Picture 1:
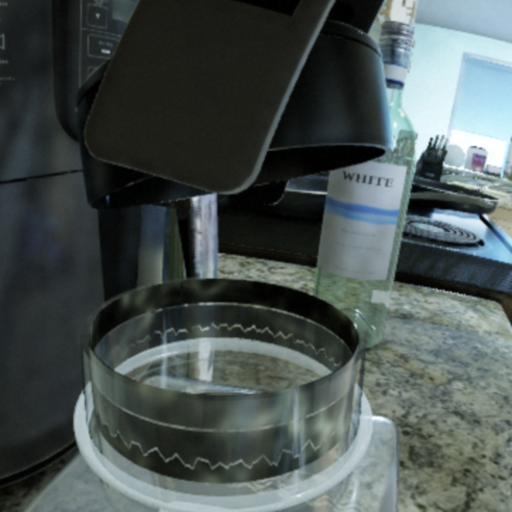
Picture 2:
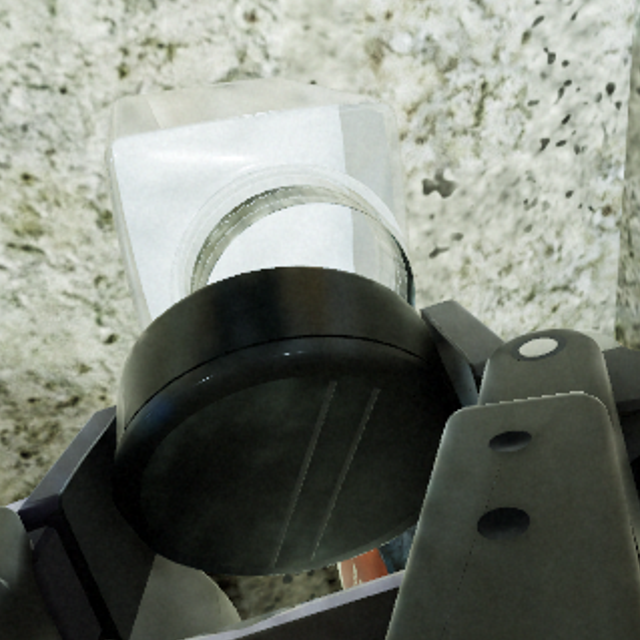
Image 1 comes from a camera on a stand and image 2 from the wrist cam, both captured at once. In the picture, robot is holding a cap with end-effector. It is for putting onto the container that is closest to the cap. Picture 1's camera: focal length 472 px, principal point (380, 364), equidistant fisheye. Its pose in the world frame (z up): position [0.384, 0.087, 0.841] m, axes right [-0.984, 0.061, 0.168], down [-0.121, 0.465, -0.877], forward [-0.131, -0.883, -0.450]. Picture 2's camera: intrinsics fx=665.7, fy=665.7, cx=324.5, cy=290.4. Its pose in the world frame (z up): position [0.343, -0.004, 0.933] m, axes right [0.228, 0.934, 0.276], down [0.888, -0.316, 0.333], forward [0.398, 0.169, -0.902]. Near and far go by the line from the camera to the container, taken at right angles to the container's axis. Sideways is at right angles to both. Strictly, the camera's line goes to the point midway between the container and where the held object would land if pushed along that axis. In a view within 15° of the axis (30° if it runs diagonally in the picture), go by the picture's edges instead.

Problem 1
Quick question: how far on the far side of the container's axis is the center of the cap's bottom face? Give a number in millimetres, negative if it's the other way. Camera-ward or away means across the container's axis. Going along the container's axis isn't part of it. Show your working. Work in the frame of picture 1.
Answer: Picture 1: leading end at (241, 176), container at (224, 321)
Picture 2: leading end at (281, 390), container at (313, 311)
Let g be the gap along the axis, d the offset away from picture 1's camera, and s the offset to the right in picture 1
s ≈ 1.3 mm
In picture 1 it looks 26.1 mm out along the axis: 0.92 g + 0.4 d = 26.1
In picture 2 it looks -12.4 mm across the axis (right is positive): -0.99 d + 0.11 s = -12.4
Solving: g = 22.9 mm, d = 12.7 mm
=> 12.7

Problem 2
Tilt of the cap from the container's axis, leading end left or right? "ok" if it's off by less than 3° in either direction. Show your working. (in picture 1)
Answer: Leading end at (241, 176)
10 mm back along its center line: (233, 123)
If it were straight, that would be at (248, 121)
The difference has a component of 13.8 px left
At about 5.61 px/mm, that's 13.8 / 5.61 = 2.5 mm
Its rear end leans asin(2.5 / 10) = 14° that way, so its leading end points right
=> Right

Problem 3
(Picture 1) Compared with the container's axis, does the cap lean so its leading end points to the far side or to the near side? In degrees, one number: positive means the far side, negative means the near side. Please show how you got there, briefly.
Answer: If it were straight, the cap would be seen about 84° from end-on
It's seen about 96° from end-on
Its rear end leans 96 - 84 = 12° to the far side, so its leading end points to the near side
=> -12

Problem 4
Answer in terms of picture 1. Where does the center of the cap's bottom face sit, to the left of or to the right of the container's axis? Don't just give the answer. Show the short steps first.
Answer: Leading end at (241, 176), container at (224, 321)
Gap along the axis ≈ 23.0 mm
Pushed straight on, it lands at (232, 295)
Its miss has a component of 7.0 px right
Scale that way ≈ 5.47 px/mm
Offset = 7.0 / 5.47 = 1.3 mm
=> Right
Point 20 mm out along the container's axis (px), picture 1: (231, 203)
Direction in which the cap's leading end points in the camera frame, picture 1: [0.13, 0.94, 0.33]
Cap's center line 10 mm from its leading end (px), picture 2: (290, 435)
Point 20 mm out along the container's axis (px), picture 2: (341, 352)
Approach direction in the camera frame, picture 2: [-0.28, -0.33, 0.90]
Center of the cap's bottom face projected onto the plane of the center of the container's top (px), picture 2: (257, 337)
